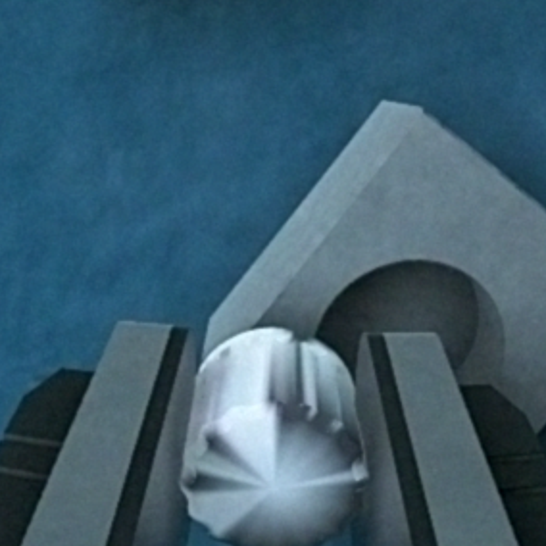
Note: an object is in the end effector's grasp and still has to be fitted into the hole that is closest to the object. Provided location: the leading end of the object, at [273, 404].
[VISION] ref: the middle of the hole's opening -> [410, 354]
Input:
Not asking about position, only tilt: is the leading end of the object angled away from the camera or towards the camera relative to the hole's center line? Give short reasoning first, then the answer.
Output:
Leading end at [273, 404]
10 mm back along its center line: [274, 446]
If it were straight, that would be at [276, 449]
The difference has a component of 3.5 px towards the camera
At about 9.49 px/mm, that's 3.5 / 9.49 = 0.4 mm
Its back end leans asin(0.4 / 10) = 2° that way, so its leading end points away from the camera
=> Away
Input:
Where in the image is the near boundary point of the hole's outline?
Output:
[387, 263]
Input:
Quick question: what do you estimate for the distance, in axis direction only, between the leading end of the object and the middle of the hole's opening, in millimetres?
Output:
5.6
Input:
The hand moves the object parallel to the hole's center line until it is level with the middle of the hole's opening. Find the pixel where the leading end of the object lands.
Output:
[272, 383]
